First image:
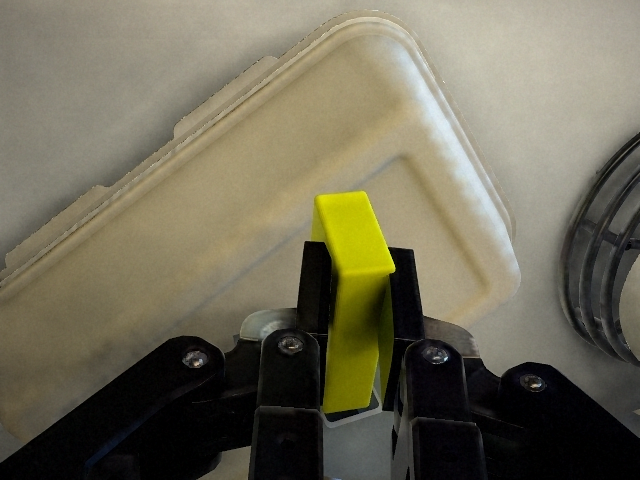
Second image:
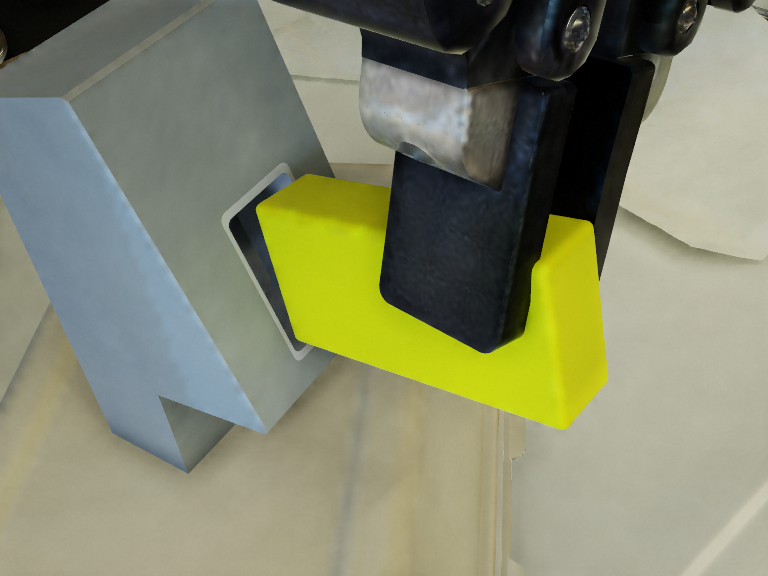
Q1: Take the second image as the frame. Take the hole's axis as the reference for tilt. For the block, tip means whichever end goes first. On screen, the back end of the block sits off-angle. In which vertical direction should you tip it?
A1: Up
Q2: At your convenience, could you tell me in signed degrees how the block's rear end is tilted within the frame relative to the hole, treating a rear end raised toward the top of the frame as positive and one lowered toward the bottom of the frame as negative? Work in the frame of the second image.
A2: -3.5°
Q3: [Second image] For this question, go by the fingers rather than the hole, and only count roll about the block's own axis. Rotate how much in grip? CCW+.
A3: -14.9°
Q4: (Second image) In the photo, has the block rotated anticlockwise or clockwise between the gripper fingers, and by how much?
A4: It has rotated 14.9° anticlockwise between the fingers.
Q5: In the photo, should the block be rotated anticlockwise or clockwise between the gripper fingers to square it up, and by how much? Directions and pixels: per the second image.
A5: It should be rotated 14.9° clockwise between the fingers.
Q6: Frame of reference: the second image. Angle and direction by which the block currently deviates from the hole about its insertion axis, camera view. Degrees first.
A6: 8.6° clockwise
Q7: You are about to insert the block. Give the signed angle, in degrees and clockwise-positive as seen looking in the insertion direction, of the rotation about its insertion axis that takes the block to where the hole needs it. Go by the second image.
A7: -8.6°
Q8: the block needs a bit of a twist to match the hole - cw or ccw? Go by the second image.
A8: ccw
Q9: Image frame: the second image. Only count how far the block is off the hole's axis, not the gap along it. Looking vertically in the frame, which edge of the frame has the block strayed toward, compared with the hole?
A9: The top edge
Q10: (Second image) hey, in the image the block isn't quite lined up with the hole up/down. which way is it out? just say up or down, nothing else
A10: up
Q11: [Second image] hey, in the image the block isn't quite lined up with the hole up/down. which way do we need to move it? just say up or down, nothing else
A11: down
